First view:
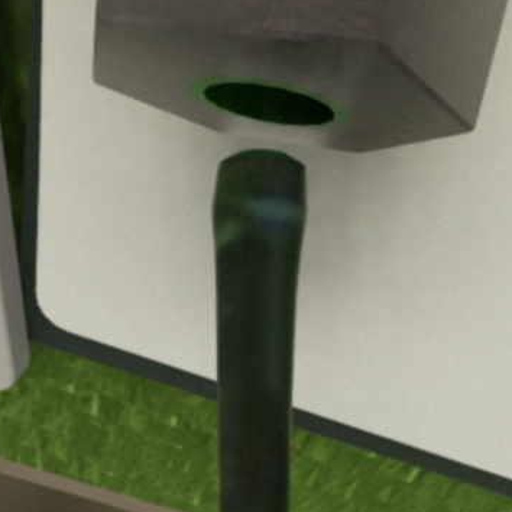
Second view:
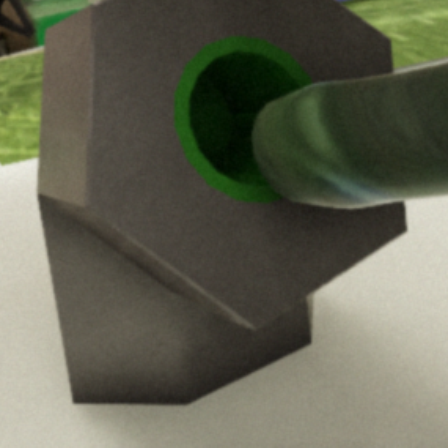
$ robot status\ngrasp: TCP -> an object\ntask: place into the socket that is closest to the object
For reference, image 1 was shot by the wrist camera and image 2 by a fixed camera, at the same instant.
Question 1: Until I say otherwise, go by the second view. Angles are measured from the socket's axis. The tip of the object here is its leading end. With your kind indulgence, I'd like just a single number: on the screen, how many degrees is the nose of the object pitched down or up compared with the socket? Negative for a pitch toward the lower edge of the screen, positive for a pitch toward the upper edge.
-6°
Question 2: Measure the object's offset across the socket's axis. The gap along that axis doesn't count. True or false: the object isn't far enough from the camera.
False
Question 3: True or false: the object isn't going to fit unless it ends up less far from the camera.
True
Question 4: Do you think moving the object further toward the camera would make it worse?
No
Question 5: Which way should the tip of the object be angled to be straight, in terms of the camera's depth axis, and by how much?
Away from the camera, 8°
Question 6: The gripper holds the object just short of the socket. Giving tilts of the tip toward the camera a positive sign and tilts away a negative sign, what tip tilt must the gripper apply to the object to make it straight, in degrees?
-8°
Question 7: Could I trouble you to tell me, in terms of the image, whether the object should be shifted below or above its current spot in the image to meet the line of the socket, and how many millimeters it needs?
Above, 5.3 mm
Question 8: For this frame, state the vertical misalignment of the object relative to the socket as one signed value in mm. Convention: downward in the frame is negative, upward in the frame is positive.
-5.3 mm
